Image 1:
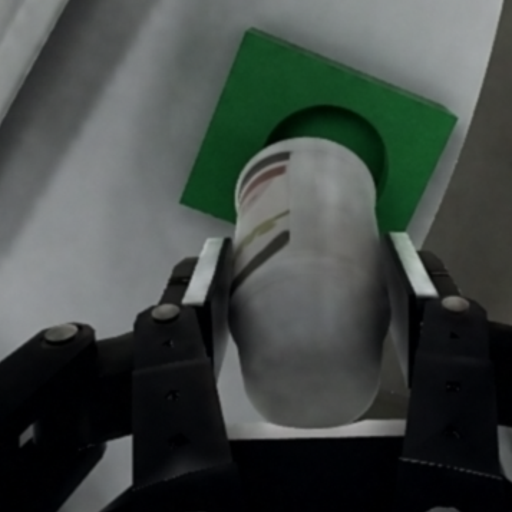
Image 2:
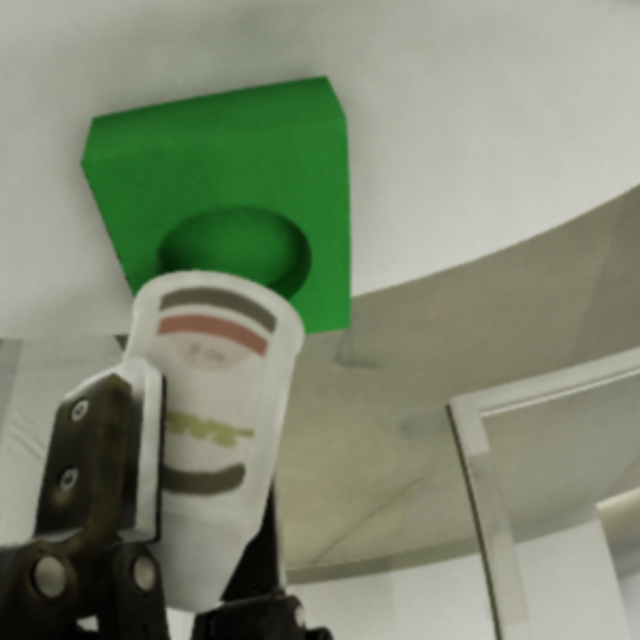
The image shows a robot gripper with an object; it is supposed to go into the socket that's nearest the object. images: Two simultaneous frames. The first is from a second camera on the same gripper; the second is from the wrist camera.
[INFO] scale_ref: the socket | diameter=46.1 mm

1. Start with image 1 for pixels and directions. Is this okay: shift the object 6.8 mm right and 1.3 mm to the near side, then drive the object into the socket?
Not yet. Swing the object's back end 15.8° to the near side, pivoting on its leading end. Then make that move, and push it straight in.
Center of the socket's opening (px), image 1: (324, 168)
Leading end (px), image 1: (305, 196)
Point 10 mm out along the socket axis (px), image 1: (325, 176)
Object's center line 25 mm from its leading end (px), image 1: (307, 249)
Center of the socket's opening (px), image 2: (233, 267)
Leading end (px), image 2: (219, 320)
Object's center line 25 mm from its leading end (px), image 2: (197, 409)
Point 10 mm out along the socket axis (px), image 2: (235, 292)
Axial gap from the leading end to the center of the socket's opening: 24.1 mm
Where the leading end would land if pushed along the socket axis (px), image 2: (216, 255)
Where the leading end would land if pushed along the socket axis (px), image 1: (305, 172)
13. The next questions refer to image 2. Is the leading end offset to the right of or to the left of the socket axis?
Left
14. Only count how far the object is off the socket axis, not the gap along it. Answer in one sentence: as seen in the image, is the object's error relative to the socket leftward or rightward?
Its error is leftward.
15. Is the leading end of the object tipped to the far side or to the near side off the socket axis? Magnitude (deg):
8.6° to the near side
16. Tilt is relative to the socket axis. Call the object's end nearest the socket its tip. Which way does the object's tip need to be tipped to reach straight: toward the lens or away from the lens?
Away from the lens, by 8.6°.
